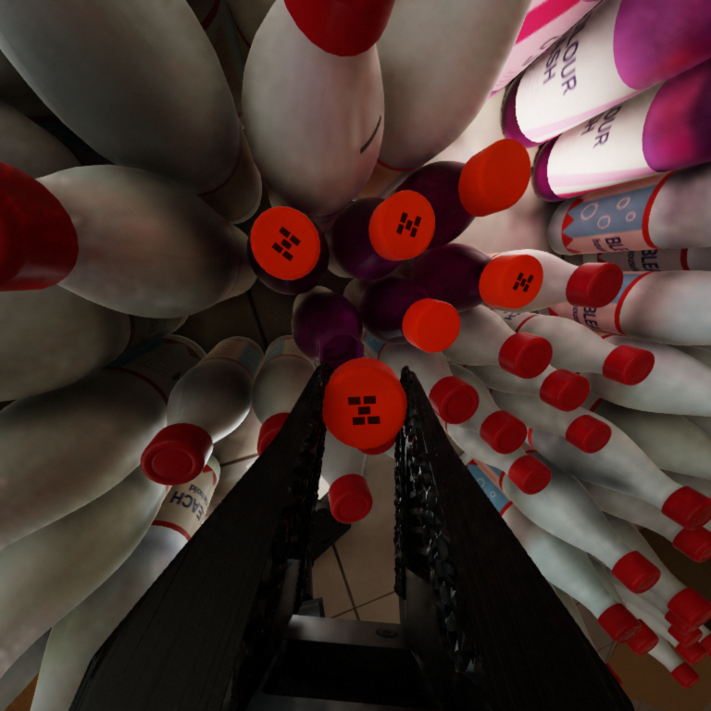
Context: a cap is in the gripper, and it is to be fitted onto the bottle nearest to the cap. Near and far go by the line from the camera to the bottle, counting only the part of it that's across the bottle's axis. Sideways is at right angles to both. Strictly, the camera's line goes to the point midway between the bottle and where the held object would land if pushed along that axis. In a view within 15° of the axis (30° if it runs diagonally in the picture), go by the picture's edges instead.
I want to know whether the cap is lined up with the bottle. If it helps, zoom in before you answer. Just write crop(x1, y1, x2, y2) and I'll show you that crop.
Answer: crop(280, 300, 450, 470)
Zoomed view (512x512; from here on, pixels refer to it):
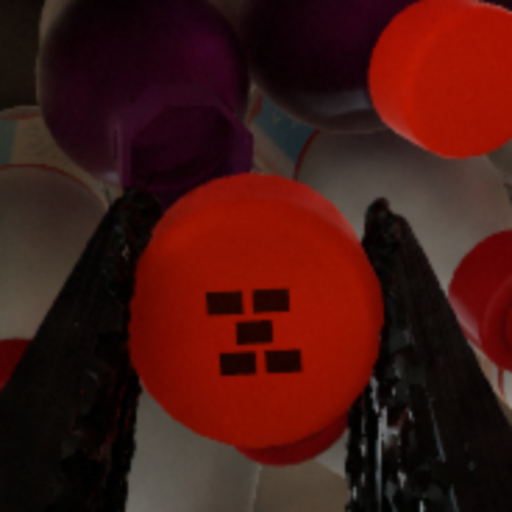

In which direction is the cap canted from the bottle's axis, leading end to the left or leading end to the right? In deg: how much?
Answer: 8° right

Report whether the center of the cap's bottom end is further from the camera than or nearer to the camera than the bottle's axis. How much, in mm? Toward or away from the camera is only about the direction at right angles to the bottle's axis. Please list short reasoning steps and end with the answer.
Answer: Leading end at (253, 286), bottle at (188, 162)
Gap along the axis ≈ 38.0 mm
Pushed straight on, it lands at (198, 188)
Its miss has a component of 27.5 px further from the camera
Scale that way ≈ 5.26 px/mm
Offset = 27.5 / 5.26 = 5.2 mm
Answer: 5.2 mm further

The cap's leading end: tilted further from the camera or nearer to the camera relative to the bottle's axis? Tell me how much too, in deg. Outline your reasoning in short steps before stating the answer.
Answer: Leading end at (253, 286)
10 mm back along its center line: (253, 313)
If it were straight, that would be at (274, 325)
The difference has a component of 19.0 px nearer to the camera
At about 7.18 px/mm, that's 19.0 / 7.18 = 2.6 mm
Its back end leans asin(2.6 / 10) = 15° that way, so its leading end points further from the camera
Answer: 15° further

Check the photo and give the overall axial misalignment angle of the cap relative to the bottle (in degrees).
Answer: 17
